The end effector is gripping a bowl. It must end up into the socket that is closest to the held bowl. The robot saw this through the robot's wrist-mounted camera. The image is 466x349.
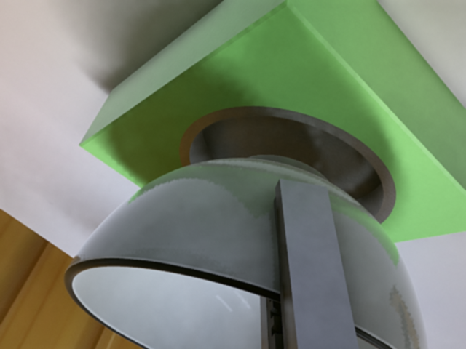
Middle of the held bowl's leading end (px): [282, 187]
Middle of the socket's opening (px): [281, 183]
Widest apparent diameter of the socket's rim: 200 px
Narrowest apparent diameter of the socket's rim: 109 px
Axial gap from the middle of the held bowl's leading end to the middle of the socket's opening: 1.7 mm
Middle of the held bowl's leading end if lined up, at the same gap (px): [280, 186]
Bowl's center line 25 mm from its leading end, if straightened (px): [264, 244]
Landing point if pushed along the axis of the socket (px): [283, 183]

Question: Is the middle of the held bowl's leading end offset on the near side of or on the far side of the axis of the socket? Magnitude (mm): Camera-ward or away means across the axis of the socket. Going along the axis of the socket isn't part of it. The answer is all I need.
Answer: 0.1 mm to the far side
